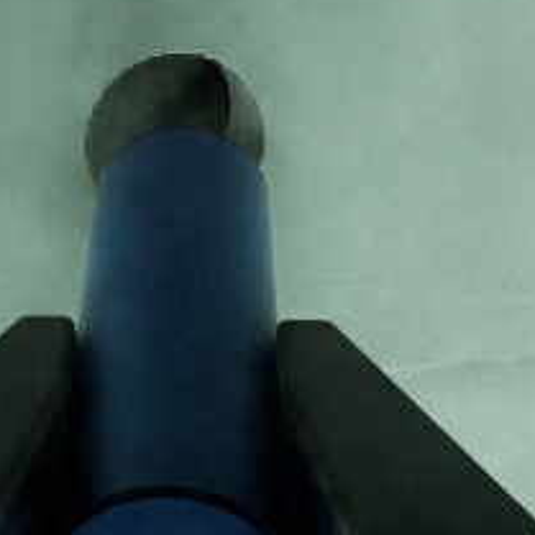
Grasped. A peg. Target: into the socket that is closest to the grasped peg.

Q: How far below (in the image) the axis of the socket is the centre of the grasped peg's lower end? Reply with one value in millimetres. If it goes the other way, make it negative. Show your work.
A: Leading end at (182, 200), socket at (176, 142)
Gap along the axis ≈ 4.9 mm
Pushed straight in, it lands at (171, 185)
Its miss has a component of 42.6 px toward the bottom of the picture
Scale that way ≈ 10.26 px/mm
Offset = 42.6 / 10.26 = 4.2 mm
Answer: 4.2
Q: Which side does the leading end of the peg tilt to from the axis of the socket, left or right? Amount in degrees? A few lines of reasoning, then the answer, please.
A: Leading end at (182, 200)
30 mm back along its center line: (175, 402)
If it were straight, that would be at (265, 317)
The difference has a component of 85.3 px left
At about 13.32 px/mm, that's 85.3 / 13.32 = 6.4 mm
Its tail end leans asin(6.4 / 30) = 12° that way, so its leading end points right
Answer: right, 12 degrees
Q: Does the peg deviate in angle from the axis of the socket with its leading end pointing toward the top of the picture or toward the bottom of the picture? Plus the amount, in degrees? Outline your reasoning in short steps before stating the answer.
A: Leading end at (182, 200)
30 mm back along its center line: (175, 402)
If it were straight, that would be at (265, 317)
The difference has a component of 87.0 px toward the bottom of the picture
At about 13.12 px/mm, that's 87.0 / 13.12 = 6.6 mm
Its tail end leans asin(6.6 / 30) = 13° that way, so its leading end points toward the top of the picture
Answer: up, 13 degrees
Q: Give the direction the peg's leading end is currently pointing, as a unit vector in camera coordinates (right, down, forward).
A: [0.06, -0.33, 0.94]
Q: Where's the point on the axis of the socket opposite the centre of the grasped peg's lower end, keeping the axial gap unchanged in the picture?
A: (186, 155)
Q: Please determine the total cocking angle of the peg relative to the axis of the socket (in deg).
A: 18 degrees
